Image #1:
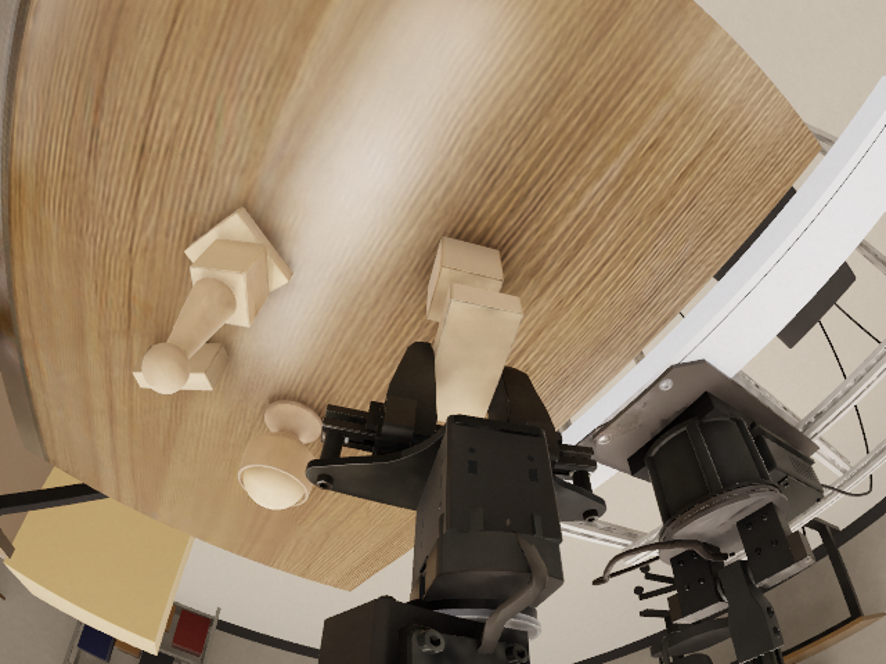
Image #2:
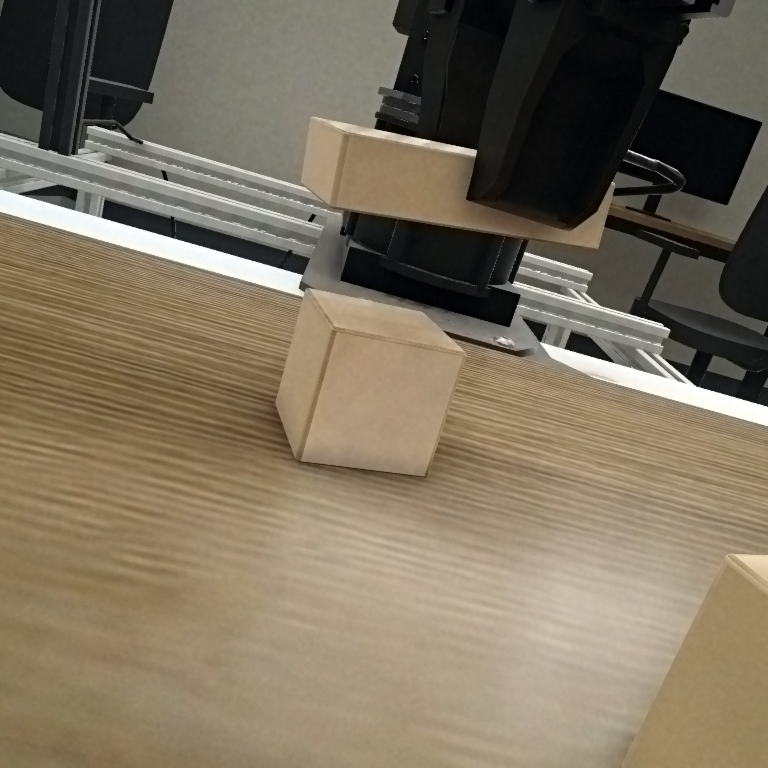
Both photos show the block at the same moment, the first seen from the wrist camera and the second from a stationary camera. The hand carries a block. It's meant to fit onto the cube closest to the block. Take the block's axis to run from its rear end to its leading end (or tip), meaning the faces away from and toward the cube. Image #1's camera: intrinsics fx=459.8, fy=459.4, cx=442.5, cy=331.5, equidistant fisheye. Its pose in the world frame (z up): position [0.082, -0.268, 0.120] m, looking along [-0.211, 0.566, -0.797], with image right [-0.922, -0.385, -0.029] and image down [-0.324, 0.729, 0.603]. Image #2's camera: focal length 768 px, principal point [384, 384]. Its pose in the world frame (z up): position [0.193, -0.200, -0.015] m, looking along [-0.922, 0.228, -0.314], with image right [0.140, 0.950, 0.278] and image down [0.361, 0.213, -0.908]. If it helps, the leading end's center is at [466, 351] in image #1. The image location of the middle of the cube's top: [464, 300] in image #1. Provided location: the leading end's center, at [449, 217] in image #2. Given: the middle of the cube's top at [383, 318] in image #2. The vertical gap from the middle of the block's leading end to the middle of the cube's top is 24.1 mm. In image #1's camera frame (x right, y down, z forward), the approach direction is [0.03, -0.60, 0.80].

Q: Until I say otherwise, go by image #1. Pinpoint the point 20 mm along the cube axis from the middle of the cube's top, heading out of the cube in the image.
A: [464, 326]
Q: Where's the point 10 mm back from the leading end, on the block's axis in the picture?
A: [467, 365]
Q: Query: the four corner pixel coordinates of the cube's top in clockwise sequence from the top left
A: [441, 264], [505, 280], [485, 333], [425, 320]
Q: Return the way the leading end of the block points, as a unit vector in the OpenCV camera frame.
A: [0.01, -0.54, 0.84]
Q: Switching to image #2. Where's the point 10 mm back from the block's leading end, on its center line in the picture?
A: [459, 170]
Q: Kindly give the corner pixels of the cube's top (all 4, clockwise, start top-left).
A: [303, 285], [424, 311], [470, 354], [331, 327]
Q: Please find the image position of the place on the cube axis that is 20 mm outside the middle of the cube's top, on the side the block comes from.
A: [409, 229]
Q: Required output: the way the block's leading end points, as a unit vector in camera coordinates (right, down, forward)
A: [-0.20, 0.92, 0.34]
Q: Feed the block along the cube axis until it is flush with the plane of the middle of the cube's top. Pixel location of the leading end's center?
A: [416, 321]
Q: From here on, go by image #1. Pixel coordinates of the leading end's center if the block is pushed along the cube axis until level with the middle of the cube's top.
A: [465, 318]
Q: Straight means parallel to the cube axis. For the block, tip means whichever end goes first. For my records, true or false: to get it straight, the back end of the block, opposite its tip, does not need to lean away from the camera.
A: False
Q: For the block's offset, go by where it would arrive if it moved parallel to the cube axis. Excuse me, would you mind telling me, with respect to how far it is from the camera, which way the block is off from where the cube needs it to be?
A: Too far from the camera
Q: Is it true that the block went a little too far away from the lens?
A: Yes
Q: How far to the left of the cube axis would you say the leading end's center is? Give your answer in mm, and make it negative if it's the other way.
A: -0.5
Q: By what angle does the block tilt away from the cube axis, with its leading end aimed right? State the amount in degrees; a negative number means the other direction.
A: -1
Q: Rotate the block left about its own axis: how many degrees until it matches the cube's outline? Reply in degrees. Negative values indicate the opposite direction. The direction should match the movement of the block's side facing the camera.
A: -1
